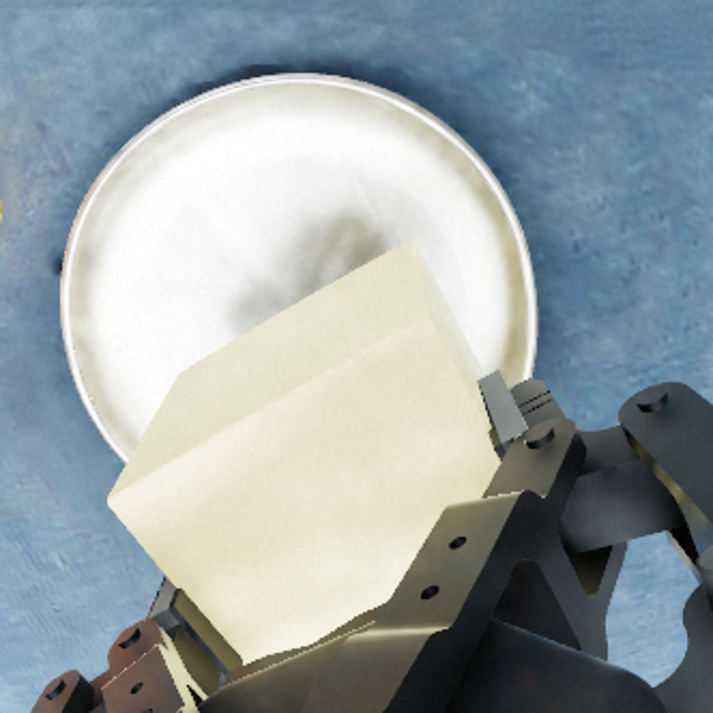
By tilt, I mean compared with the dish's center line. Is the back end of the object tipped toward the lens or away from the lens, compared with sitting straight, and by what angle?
Toward the lens, 2°

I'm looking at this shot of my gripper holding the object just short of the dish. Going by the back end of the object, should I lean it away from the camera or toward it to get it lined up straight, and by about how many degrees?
Away from the camera, 2°

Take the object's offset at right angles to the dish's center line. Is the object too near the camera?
No

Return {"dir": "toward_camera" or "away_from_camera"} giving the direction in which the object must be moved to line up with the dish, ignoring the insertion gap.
{"dir": "toward_camera"}

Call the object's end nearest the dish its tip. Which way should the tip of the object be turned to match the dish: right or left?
Right

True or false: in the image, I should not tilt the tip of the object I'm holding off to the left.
True

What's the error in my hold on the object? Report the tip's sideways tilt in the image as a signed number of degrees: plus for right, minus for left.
-4°

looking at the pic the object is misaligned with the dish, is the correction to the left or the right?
to the left

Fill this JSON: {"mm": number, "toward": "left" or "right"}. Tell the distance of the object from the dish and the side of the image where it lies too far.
{"mm": 24.0, "toward": "right"}
